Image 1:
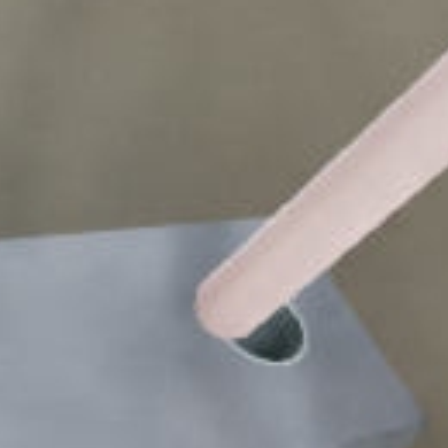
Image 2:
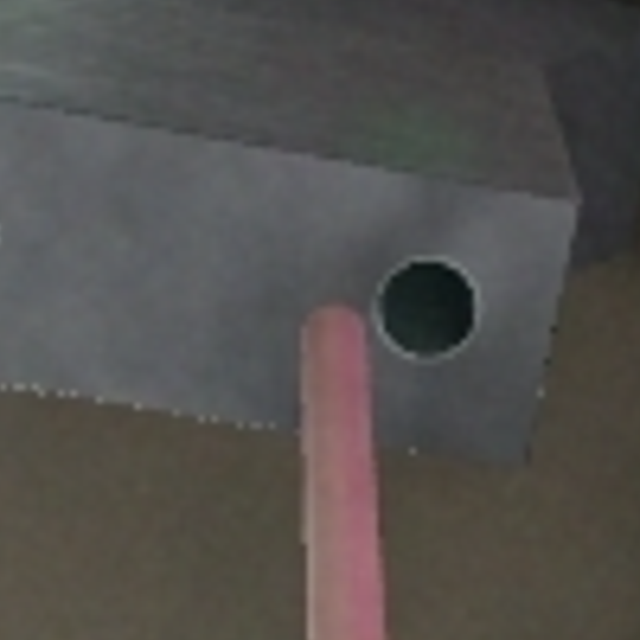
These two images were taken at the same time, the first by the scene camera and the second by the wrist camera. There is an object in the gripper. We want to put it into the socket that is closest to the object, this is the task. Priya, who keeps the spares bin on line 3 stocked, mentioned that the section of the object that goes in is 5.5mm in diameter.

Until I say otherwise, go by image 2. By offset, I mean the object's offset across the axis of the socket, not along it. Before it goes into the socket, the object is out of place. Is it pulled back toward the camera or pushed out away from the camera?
Pulled back

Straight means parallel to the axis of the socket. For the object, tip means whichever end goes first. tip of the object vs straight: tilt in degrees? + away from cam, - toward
-10.4°

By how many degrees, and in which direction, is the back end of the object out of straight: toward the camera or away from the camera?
10.4°, away from the camera

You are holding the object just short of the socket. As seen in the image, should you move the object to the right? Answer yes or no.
Yes

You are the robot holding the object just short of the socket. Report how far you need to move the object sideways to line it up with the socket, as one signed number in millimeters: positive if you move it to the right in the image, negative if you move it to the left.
+8 mm

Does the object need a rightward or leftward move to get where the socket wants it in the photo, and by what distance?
Rightward, 8 mm
